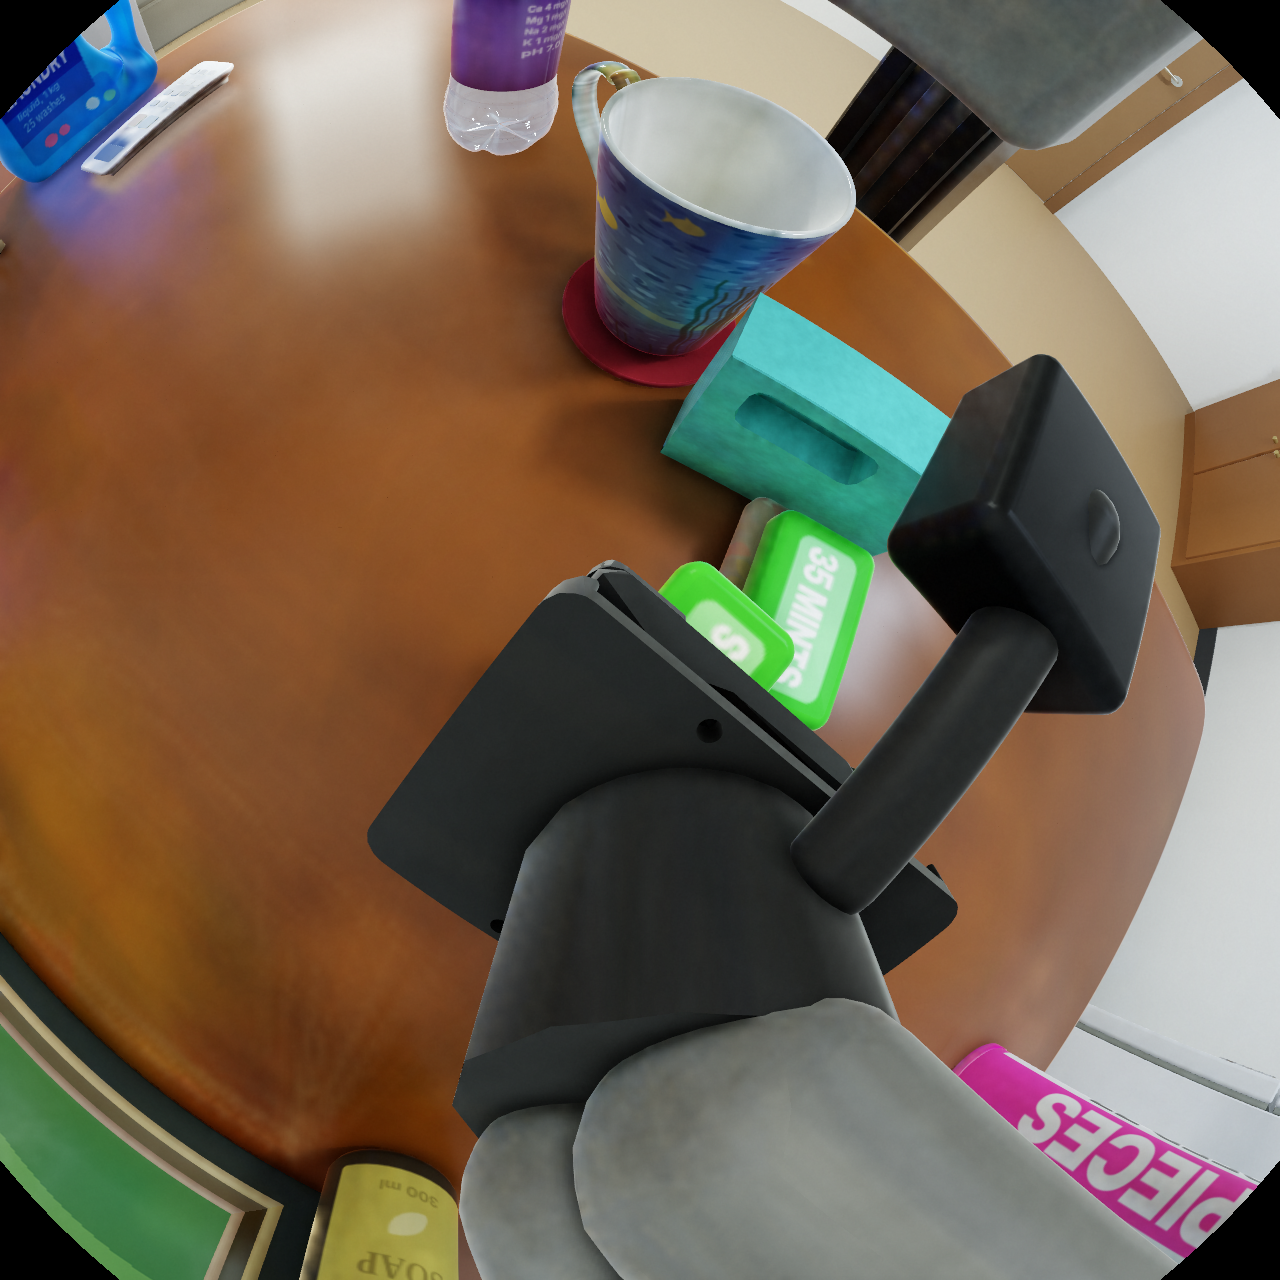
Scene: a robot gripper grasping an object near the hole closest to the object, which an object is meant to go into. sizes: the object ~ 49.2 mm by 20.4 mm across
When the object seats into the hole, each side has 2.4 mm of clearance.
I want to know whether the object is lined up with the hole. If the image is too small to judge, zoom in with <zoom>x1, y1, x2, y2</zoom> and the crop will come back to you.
<zoom>600, 330, 1060, 790</zoom>
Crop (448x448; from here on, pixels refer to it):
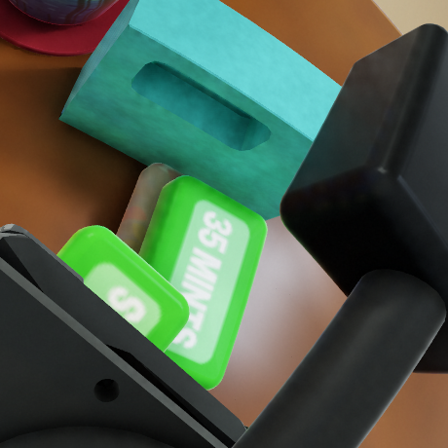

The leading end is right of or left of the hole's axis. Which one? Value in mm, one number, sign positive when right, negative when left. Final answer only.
-1.0

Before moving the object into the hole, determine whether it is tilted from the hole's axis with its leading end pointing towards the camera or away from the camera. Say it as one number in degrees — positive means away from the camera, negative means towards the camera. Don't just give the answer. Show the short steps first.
If it were straight, the object would be seen about 73° from end-on
It's seen about 80° from end-on
Its back end leans 80 - 73 = 7° away from the camera, so its leading end points towards the camera
So: -7

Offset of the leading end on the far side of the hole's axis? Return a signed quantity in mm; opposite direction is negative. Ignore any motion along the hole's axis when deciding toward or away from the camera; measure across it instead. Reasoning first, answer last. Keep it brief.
Leading end at (143, 263), hole at (201, 108)
Gap along the axis ≈ 60.7 mm
Pushed straight in, it lands at (194, 122)
Its miss has a component of 15.5 px away from the camera
Scale that way ≈ 1.41 px/mm
Offset = 15.5 / 1.41 = 11.0 mm
So: 11.0

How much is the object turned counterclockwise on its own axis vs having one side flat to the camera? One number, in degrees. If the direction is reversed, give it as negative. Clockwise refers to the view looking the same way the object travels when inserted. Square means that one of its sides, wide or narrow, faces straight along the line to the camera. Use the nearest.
-13

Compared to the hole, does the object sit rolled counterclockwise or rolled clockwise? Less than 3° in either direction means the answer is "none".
none

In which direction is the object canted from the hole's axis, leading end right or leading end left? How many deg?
18° right

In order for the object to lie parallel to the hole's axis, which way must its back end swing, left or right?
right
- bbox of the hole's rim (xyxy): [125, 56, 278, 154]
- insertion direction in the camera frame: [0.38, -0.91, 0.16]
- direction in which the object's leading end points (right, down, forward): [0.64, -0.77, -0.01]
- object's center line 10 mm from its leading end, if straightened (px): (133, 289)
